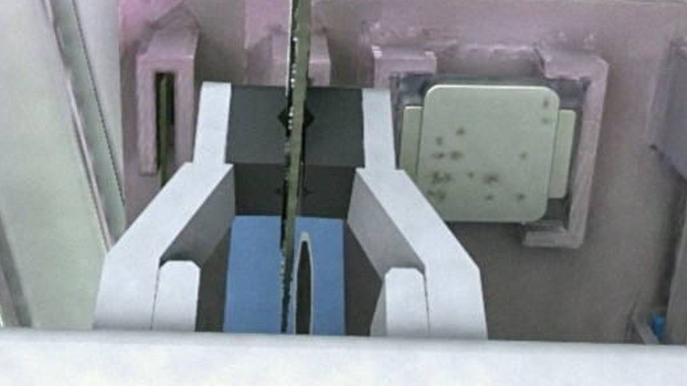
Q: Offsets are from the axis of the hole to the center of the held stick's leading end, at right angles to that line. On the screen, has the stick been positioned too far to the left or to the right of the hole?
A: It has been positioned too far to the left.
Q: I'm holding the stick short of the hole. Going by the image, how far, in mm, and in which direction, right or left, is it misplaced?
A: 4.9 mm, left
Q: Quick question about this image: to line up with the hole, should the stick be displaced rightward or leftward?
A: It should be displaced rightward.
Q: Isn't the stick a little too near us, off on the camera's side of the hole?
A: Yes
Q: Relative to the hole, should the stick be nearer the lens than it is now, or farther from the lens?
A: Farther
